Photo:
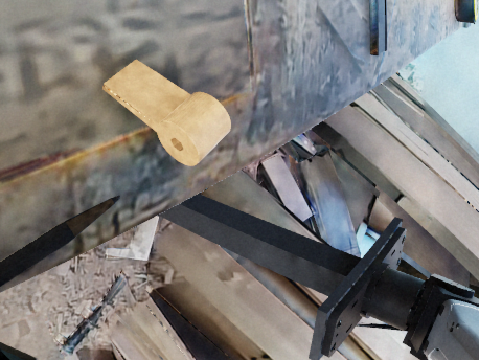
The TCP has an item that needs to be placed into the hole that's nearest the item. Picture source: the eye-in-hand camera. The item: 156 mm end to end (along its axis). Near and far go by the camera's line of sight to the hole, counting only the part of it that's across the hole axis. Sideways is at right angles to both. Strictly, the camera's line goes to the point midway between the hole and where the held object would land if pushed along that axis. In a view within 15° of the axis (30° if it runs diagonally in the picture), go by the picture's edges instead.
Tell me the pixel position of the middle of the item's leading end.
(119, 196)
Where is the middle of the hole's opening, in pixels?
(177, 144)
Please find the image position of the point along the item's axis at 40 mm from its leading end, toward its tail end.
(18, 262)
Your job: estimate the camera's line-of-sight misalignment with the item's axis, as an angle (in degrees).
79 degrees
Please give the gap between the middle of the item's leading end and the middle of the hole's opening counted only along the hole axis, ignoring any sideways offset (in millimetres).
29 mm
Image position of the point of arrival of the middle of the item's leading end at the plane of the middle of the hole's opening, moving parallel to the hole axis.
(176, 143)
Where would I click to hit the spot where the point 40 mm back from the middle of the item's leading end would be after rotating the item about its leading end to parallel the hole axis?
(29, 276)
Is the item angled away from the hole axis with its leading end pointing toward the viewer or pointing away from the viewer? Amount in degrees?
Toward, 6 degrees
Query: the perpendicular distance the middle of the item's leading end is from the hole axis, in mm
0 mm
